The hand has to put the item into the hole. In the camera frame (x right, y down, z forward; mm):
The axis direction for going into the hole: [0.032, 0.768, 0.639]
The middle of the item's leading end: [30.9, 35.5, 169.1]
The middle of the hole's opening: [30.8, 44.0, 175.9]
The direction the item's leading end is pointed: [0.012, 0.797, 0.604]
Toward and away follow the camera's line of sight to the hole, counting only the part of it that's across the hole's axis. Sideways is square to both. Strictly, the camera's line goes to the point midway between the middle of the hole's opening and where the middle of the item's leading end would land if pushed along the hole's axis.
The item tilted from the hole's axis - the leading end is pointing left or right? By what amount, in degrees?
0°

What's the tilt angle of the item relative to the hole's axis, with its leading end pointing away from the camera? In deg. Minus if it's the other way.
-3

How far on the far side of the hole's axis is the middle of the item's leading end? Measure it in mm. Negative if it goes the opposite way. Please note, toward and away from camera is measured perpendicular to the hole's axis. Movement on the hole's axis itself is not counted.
0
